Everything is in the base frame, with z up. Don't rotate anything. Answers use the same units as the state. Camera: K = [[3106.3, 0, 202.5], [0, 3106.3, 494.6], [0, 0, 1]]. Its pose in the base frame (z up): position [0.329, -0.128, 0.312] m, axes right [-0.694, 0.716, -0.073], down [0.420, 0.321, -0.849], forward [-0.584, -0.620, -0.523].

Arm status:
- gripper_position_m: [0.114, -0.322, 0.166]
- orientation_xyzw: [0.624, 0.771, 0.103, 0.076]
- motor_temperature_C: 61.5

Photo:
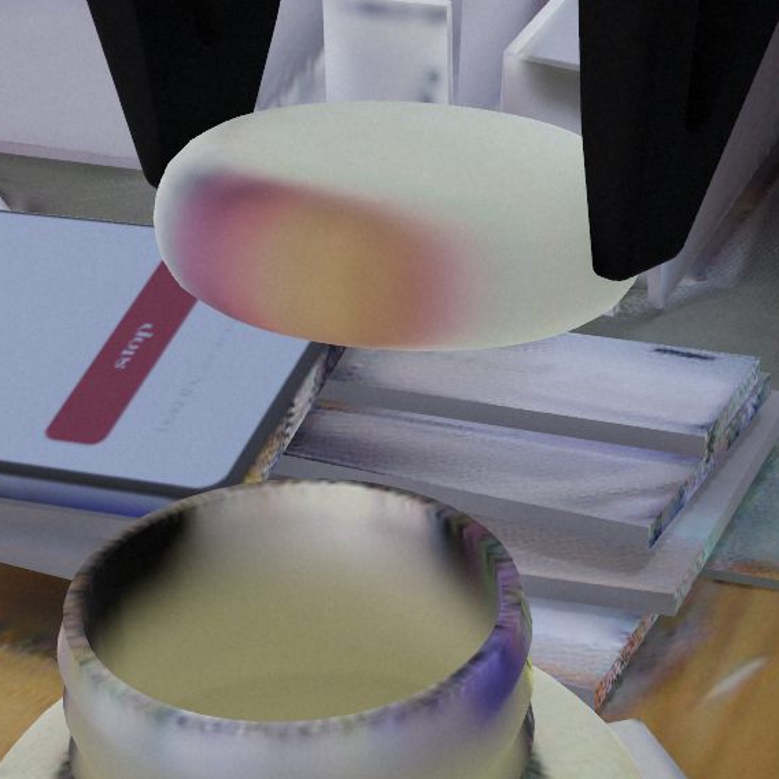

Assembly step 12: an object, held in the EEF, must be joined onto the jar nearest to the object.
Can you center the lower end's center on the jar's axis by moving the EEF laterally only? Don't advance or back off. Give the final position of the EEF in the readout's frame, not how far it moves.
[0.137, -0.318, 0.166]
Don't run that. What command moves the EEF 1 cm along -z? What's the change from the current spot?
[0.000, 0.000, -0.010]
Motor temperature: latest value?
61.5 C
